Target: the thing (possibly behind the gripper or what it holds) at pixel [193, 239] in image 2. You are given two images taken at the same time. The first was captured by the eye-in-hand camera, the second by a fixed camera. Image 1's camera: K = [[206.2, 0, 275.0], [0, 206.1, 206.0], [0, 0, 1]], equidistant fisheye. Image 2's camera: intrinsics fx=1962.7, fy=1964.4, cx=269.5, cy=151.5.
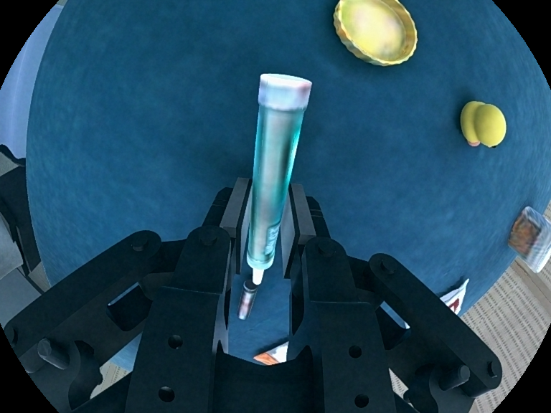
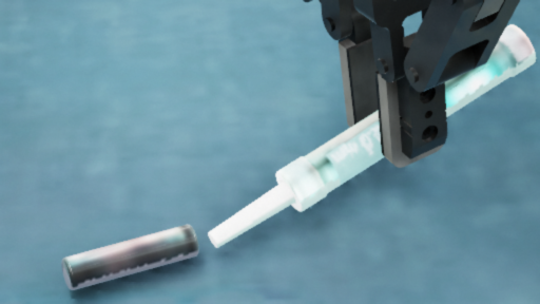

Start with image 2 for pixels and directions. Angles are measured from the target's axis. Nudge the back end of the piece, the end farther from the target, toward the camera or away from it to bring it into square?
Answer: Away from it
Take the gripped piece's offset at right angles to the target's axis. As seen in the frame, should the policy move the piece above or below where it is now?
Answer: Above
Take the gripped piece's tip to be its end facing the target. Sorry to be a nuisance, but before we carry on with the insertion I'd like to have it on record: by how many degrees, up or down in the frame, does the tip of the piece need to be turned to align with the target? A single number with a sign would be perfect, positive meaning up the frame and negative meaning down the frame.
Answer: +17°
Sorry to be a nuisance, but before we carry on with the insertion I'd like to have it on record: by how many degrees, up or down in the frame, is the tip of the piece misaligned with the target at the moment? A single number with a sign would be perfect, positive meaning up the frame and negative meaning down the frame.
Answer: -17°
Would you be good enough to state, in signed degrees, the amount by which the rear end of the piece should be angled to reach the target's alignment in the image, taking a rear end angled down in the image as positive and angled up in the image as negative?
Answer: +17°
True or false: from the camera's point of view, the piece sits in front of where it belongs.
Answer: True
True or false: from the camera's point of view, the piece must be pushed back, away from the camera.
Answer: True
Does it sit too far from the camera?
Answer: No.
